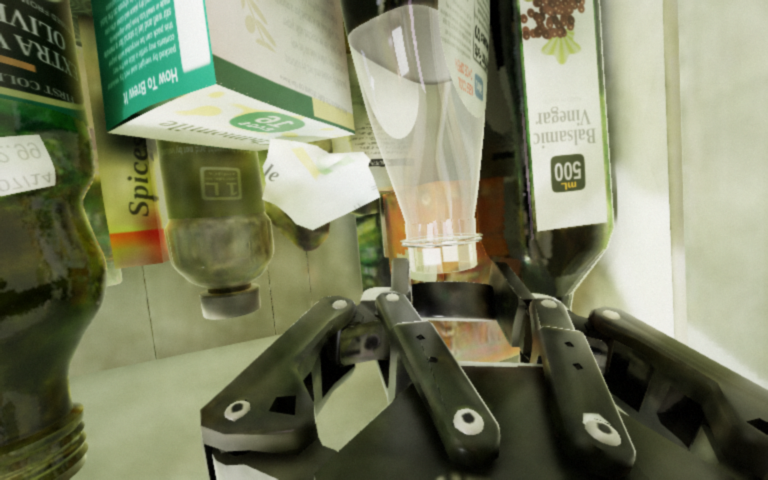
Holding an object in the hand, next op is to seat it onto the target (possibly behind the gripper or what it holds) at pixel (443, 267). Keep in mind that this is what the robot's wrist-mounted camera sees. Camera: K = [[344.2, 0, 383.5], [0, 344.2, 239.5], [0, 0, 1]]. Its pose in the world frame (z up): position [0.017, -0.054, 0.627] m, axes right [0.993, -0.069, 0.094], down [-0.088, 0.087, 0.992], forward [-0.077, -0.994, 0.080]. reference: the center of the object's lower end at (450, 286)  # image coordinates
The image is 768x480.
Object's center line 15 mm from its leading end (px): (451, 319)
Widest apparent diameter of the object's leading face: 84 px
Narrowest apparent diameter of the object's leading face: 10 px
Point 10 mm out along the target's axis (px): (444, 286)
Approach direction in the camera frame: [-0.09, -0.99, -0.08]
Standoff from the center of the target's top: 6.8 mm
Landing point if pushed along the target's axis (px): (449, 272)
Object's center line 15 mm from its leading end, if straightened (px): (452, 317)
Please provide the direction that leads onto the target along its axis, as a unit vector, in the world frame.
[0.00, 0.00, -1.00]
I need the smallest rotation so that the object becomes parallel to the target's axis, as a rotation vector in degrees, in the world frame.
[19, 5, 0]
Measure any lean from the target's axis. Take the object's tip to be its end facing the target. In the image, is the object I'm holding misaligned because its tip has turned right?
Yes
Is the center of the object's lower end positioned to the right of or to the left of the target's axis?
Right
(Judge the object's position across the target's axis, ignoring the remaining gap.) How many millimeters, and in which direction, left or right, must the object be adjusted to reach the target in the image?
2.6 mm, left
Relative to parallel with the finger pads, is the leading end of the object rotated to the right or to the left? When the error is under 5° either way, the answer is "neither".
neither
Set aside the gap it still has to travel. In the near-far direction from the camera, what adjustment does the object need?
Move it farther from the camera.
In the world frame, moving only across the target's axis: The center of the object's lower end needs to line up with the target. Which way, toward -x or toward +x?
-x
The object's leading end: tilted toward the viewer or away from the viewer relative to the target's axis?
Away
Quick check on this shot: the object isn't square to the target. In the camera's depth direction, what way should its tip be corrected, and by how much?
Toward the camera, 20°
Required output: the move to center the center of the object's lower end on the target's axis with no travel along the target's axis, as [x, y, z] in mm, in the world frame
[-1.3, -14.2, 0.0]
